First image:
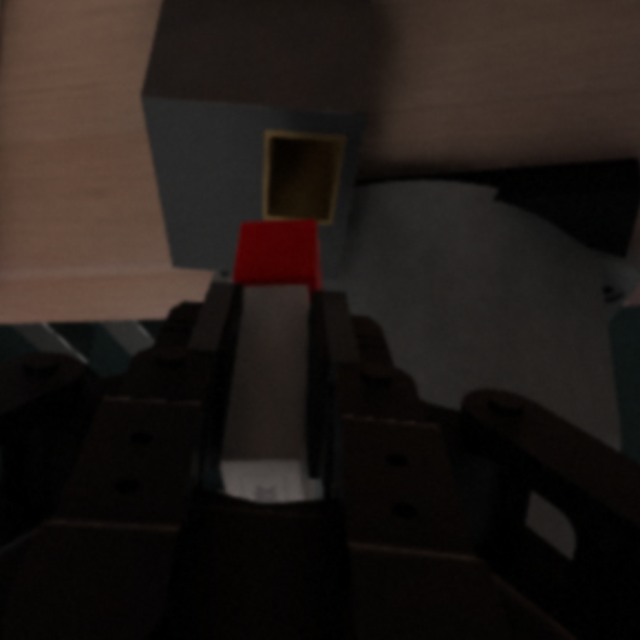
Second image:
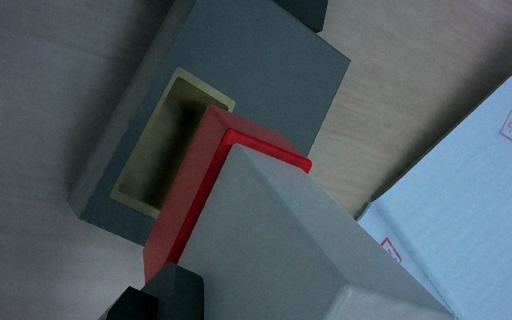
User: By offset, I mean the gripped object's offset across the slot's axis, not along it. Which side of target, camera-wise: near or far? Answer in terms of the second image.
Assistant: Near.
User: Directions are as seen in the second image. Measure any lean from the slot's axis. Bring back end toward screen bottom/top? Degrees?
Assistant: Toward screen top, 18.1°
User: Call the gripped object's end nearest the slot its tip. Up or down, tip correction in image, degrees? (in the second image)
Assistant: Down 18.1°
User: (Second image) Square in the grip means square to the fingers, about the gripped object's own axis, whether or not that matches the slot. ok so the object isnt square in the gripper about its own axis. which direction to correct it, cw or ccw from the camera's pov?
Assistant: cw
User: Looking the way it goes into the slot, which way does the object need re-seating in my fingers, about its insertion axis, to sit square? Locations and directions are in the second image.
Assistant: Clockwise
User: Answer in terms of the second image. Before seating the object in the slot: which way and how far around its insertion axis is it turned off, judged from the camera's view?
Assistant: counterclockwise 8.2°
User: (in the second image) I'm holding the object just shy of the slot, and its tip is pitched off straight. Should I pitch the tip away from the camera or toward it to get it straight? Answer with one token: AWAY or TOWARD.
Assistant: TOWARD
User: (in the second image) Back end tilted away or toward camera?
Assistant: toward
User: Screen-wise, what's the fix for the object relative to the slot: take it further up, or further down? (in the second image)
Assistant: Take it further up on the screen.
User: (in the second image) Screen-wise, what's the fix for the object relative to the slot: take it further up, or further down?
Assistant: Take it further up on the screen.
